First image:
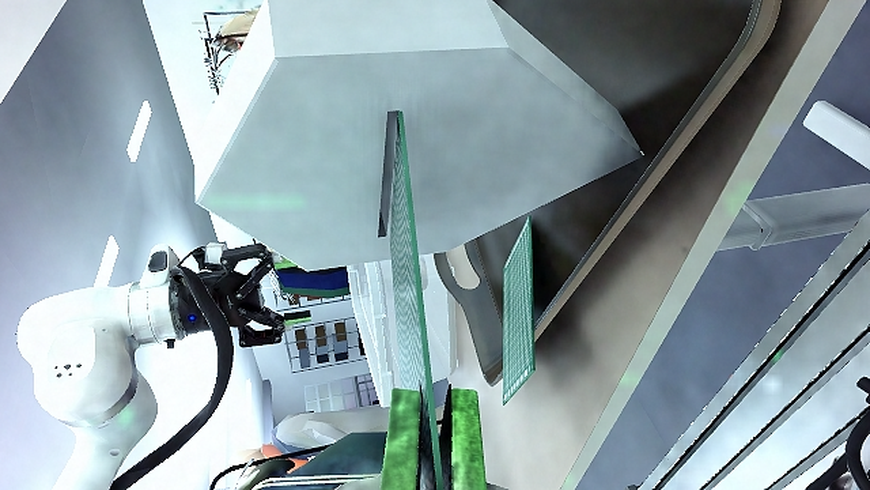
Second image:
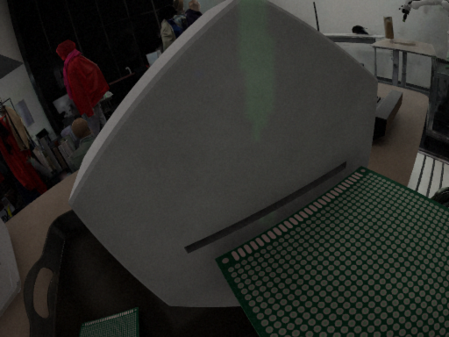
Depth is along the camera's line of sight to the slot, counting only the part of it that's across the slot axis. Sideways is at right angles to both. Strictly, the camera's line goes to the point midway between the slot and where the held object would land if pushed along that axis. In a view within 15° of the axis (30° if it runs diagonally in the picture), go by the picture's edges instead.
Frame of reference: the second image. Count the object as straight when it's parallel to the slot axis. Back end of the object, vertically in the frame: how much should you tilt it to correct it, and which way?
4.8°, down
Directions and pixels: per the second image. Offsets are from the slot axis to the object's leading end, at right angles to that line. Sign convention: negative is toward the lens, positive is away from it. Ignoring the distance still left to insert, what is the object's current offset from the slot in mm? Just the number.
4.8
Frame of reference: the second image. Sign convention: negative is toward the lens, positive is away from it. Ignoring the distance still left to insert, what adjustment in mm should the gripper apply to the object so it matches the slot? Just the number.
-4.8
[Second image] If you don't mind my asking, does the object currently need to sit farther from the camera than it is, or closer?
closer
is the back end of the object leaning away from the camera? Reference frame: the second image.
no
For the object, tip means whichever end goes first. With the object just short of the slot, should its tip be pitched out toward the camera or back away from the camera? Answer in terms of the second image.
Out toward the camera
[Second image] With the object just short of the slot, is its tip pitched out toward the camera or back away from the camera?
Back away from the camera
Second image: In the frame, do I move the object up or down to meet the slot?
down
